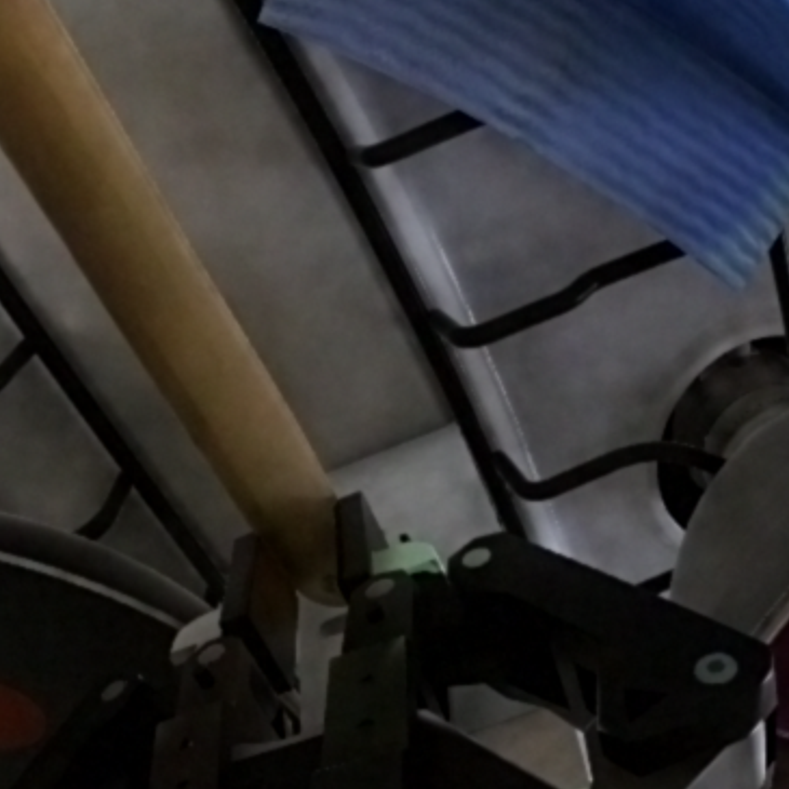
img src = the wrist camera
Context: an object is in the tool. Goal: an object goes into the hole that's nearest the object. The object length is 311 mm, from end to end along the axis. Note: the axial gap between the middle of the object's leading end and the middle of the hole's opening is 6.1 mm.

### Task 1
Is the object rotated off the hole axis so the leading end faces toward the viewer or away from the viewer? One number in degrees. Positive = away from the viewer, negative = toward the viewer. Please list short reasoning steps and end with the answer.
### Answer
If it were straight, the object would be seen about 54° from end-on
It's seen about 43° from end-on
Its rear end leans 54 - 43 = 11° toward the viewer, so its leading end points away from the viewer
=> 11
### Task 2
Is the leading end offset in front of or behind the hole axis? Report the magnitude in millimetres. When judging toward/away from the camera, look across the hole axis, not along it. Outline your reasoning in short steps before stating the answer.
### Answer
Leading end at (345, 597), hole at (357, 617)
Gap along the axis ≈ 6.1 mm
Pushed straight in, it lands at (354, 614)
Its miss has a component of 4.2 px away from the viewer
Scale that way ≈ 2.4 px/mm
Offset = 4.2 / 2.4 = 1.8 mm
=> behind, 1.8 mm
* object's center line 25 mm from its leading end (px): (305, 534)
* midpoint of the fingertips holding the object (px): (315, 546)
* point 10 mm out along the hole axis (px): (342, 589)
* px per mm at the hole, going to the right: 3.9
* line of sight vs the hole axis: 52°
